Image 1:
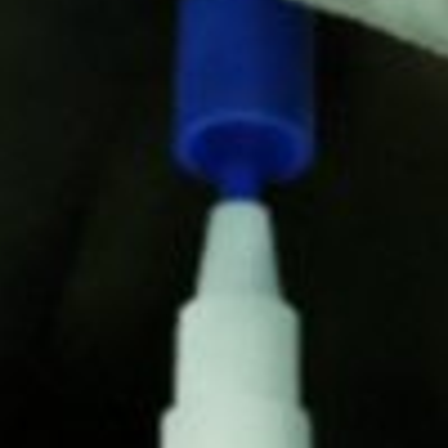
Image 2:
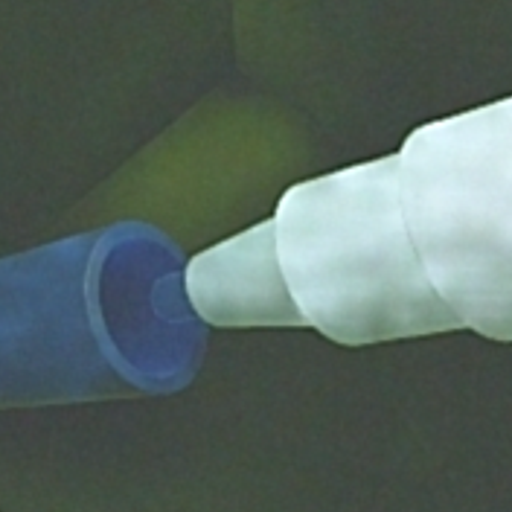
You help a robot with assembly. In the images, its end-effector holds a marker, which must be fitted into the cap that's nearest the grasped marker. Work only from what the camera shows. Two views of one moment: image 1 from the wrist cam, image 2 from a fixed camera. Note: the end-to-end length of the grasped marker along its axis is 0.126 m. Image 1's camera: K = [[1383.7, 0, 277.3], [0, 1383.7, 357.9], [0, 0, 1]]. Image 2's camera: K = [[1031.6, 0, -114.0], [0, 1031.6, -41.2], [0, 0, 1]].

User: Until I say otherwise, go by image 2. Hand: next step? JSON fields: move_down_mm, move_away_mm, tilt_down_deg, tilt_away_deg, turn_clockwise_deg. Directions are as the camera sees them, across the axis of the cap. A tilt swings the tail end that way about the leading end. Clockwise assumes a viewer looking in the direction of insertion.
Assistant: {"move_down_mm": 0.1, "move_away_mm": 0.4, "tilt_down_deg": 1, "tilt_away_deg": 0, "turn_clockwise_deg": 0}
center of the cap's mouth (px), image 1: [243, 151]
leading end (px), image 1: [240, 166]
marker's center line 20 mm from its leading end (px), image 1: [237, 336]
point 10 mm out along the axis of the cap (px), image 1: [241, 235]
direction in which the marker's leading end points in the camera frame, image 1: [0.00, -0.91, 0.40]
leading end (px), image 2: [161, 301]
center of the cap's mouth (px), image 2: [149, 304]
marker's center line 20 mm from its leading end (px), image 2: [353, 256]
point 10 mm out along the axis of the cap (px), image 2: [235, 288]
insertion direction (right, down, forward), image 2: [-0.52, 0.39, 0.76]
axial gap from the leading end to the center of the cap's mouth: 2 mm
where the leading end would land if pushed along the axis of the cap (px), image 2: [146, 304]
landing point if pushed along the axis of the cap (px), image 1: [240, 150]
